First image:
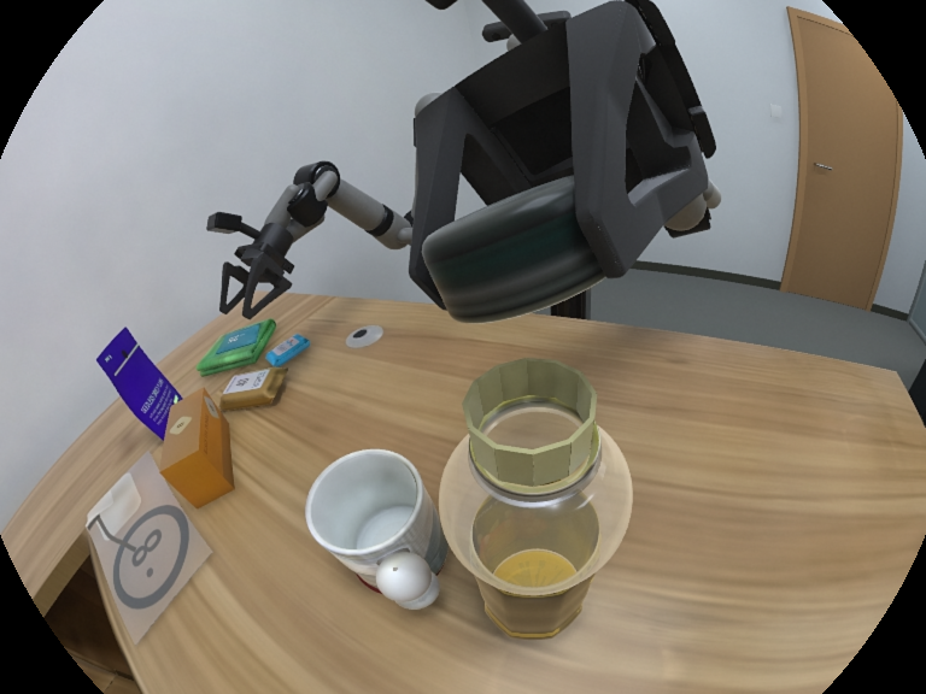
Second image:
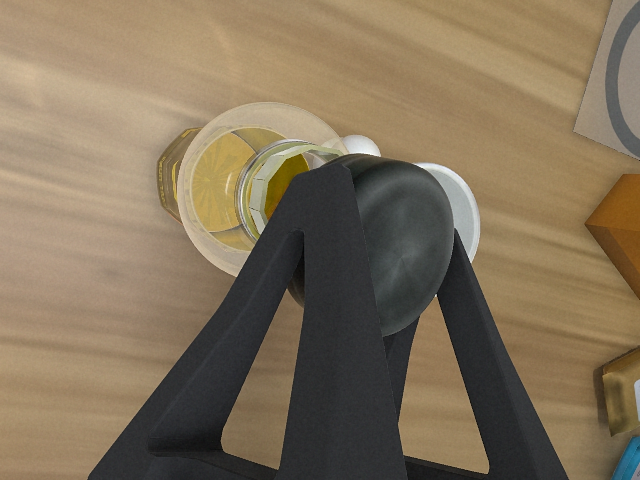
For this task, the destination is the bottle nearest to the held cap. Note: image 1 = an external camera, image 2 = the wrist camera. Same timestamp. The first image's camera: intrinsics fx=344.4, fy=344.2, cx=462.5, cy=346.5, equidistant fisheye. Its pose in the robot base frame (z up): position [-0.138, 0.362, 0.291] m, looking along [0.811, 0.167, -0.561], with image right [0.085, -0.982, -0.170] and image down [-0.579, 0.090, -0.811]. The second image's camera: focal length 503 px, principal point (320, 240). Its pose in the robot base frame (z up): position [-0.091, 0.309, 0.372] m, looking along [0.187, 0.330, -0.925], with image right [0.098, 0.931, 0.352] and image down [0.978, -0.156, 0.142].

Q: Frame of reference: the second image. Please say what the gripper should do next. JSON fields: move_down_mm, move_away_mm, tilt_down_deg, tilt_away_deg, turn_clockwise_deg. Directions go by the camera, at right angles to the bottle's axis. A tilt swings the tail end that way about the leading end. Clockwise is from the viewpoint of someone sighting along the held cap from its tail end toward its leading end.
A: {"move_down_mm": -6.5, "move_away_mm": 1.2, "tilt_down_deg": -2, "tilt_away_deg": -18, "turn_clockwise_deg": 0}
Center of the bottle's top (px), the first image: (529, 399)
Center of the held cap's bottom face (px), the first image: (535, 277)
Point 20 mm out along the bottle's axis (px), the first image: (525, 335)
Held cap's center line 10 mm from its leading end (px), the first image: (518, 235)
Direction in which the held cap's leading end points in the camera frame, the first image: [0.41, 0.84, 0.36]
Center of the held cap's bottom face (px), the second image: (348, 237)
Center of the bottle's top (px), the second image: (316, 203)
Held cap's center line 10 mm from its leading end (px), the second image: (376, 247)
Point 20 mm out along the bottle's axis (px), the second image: (341, 209)
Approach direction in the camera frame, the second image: [-0.35, -0.14, 0.93]
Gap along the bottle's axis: 31.6 mm
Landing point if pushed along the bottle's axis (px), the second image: (306, 223)
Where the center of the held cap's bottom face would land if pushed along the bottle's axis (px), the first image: (541, 384)
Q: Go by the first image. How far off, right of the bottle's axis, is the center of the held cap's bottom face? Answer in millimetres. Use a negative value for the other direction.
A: +3.4
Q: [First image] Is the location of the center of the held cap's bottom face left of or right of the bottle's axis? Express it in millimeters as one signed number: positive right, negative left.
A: +3.4
